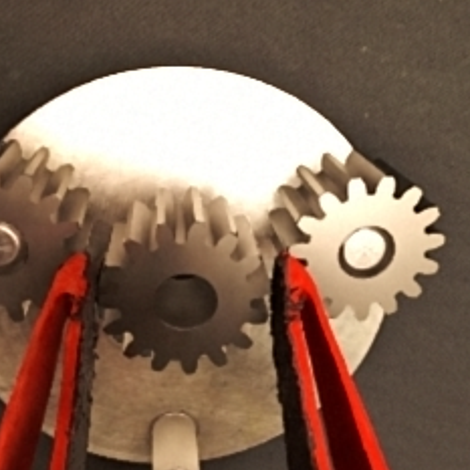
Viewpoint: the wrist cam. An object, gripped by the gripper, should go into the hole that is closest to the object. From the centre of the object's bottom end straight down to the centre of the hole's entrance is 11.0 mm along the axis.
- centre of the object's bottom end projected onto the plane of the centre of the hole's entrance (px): [180, 239]
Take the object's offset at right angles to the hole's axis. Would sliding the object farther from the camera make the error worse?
No
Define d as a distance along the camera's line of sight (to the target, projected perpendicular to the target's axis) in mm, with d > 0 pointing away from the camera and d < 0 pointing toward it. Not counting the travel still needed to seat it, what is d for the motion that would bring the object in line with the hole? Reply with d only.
18
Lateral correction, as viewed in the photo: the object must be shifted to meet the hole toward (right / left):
Left
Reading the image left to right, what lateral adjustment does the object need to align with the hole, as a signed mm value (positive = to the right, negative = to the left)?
-2 mm
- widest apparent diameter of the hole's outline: 163 px
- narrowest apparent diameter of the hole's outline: 142 px
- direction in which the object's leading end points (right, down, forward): [-0.07, -0.36, 0.93]
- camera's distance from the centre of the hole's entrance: 18.0 cm
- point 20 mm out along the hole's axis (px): [180, 328]
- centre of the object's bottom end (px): [182, 255]
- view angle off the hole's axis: 29.8°
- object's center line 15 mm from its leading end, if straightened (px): [185, 281]
